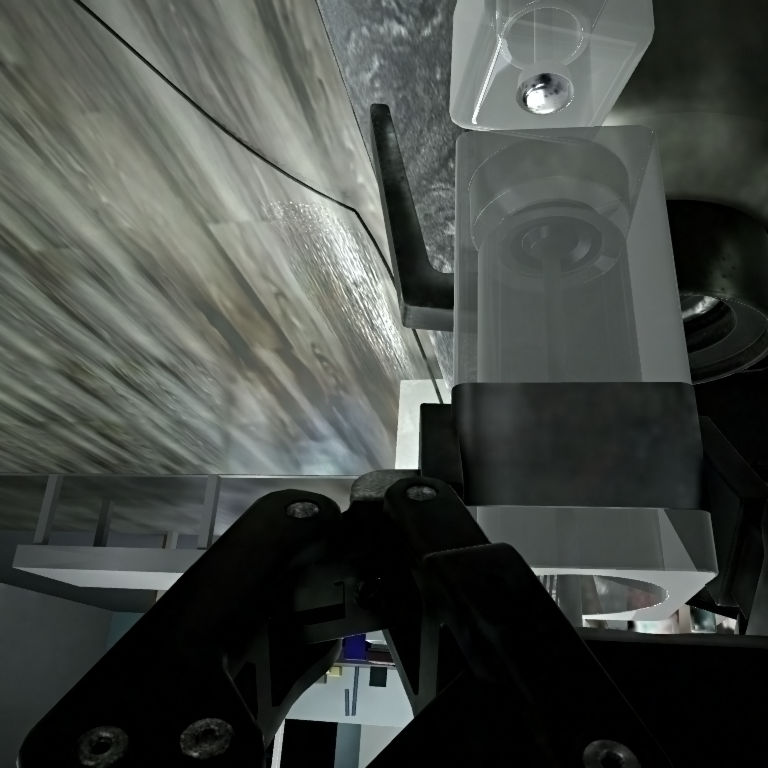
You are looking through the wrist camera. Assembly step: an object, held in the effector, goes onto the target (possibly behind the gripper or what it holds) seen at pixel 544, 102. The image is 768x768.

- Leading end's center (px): (547, 192)
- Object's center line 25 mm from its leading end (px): (551, 271)
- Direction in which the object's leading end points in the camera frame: [0.05, -0.89, 0.45]
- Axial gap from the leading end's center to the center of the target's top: 34.2 mm
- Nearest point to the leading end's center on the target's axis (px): (546, 202)
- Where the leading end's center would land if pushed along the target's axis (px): (545, 91)
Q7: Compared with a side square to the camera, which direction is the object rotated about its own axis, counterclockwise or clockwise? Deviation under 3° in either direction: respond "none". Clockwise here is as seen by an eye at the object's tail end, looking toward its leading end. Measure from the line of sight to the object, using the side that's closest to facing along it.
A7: Clockwise
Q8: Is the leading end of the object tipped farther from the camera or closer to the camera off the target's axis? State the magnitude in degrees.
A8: 3.8° farther
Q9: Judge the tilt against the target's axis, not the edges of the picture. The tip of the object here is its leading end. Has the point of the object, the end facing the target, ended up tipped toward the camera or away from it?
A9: Away from it
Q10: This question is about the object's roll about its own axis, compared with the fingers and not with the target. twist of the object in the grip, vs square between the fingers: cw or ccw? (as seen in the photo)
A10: ccw
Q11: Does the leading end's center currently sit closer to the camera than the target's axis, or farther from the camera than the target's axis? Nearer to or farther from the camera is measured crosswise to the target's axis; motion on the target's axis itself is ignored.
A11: Closer
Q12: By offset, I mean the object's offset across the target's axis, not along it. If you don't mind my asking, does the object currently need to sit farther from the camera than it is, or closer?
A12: farther
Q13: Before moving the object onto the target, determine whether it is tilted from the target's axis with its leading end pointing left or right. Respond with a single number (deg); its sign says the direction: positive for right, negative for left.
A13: -1.7
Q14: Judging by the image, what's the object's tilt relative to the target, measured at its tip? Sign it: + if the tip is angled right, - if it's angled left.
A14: -1.7°
